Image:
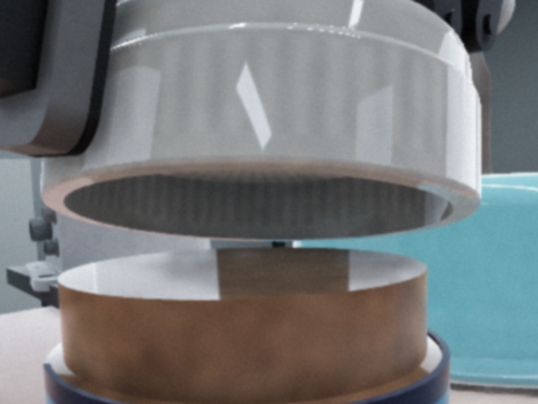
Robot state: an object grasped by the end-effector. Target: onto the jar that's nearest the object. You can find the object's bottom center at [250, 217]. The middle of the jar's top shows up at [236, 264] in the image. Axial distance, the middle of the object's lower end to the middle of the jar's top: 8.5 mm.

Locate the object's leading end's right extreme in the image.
[461, 222]
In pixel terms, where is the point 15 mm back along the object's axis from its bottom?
[252, 133]
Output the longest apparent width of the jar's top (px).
370
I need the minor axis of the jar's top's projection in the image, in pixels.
52
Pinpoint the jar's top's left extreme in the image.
[66, 270]
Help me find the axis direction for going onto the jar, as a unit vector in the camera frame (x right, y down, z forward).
[0.04, 0.99, 0.11]
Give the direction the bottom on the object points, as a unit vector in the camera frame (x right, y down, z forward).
[-0.04, 0.99, -0.09]
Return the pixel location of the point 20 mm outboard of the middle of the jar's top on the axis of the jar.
[232, 151]
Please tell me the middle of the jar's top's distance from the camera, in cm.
9.2 cm
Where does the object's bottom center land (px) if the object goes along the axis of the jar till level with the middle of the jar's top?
[251, 265]
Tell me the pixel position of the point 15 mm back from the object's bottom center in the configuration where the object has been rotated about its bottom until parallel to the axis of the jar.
[247, 129]
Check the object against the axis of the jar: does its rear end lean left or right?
Right
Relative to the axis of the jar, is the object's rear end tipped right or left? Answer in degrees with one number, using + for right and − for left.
4
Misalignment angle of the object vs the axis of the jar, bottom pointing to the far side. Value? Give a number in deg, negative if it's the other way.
-12
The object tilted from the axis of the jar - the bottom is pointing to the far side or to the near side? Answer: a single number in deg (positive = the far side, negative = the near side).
-12
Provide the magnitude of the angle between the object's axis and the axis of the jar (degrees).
12
